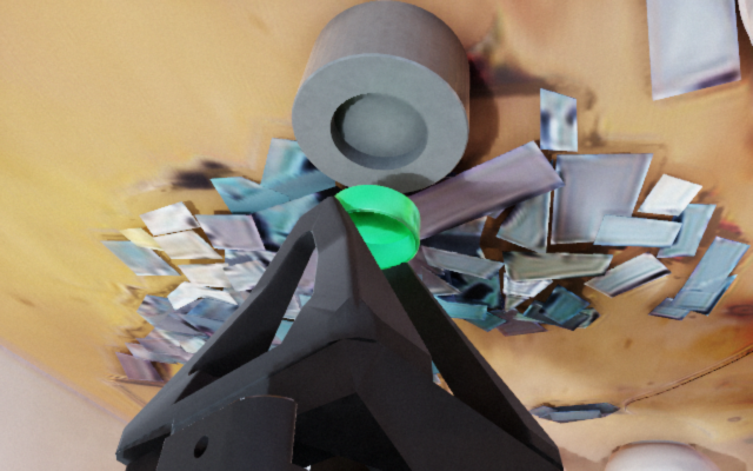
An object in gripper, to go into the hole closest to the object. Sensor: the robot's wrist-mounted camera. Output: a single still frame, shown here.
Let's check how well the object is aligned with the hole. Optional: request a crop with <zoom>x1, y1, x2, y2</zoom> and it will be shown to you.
<zoom>270, 40, 500, 270</zoom>
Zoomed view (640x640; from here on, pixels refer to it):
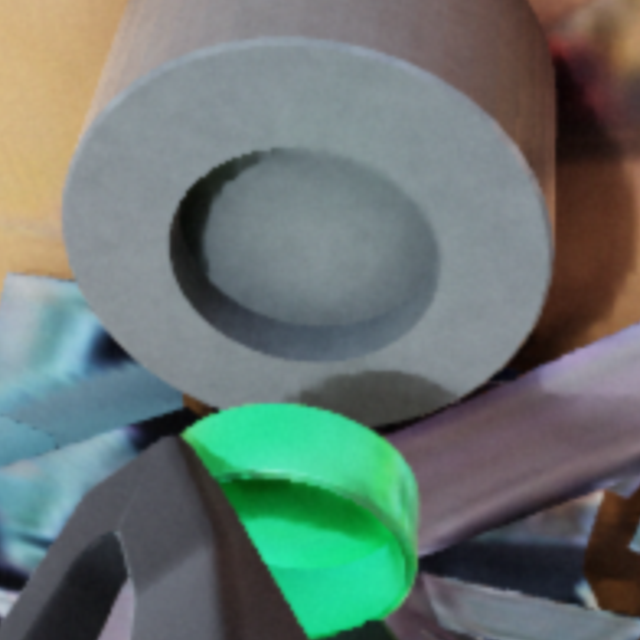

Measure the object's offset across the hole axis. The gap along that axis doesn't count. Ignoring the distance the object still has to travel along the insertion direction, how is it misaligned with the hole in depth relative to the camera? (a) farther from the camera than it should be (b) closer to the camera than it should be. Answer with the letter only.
a

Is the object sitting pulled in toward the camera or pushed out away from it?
Pushed out away from the camera, 15.5 mm.

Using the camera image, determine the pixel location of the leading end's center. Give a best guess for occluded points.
(291, 486)

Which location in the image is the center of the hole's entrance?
(303, 263)

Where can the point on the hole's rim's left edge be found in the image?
(168, 239)

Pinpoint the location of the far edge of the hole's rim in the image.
(287, 360)

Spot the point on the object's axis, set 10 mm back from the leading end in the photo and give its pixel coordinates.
(280, 555)

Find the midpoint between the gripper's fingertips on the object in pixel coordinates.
(230, 548)

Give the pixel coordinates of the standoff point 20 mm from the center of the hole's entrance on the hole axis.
(281, 388)

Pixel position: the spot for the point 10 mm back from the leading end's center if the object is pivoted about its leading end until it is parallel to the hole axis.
(280, 555)

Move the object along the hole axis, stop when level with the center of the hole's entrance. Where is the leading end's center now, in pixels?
(311, 363)
